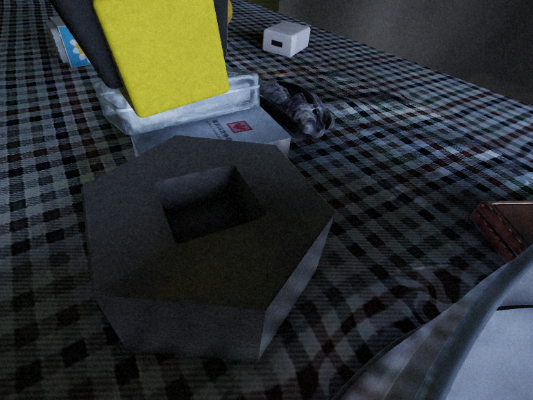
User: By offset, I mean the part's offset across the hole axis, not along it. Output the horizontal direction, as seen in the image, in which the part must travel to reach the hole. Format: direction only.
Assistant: right
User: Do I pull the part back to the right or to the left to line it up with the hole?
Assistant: right
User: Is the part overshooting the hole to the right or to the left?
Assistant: left
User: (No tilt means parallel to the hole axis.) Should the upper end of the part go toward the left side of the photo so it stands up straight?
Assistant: No
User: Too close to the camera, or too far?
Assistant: Too far.
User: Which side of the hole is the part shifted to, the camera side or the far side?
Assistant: The far side, 17.0 mm.
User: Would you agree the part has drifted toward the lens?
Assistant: No
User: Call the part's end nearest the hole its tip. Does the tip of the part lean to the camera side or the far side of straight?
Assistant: It leans to the camera side, by 7°.
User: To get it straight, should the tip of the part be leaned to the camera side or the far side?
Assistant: Lean it 7° to the far side.
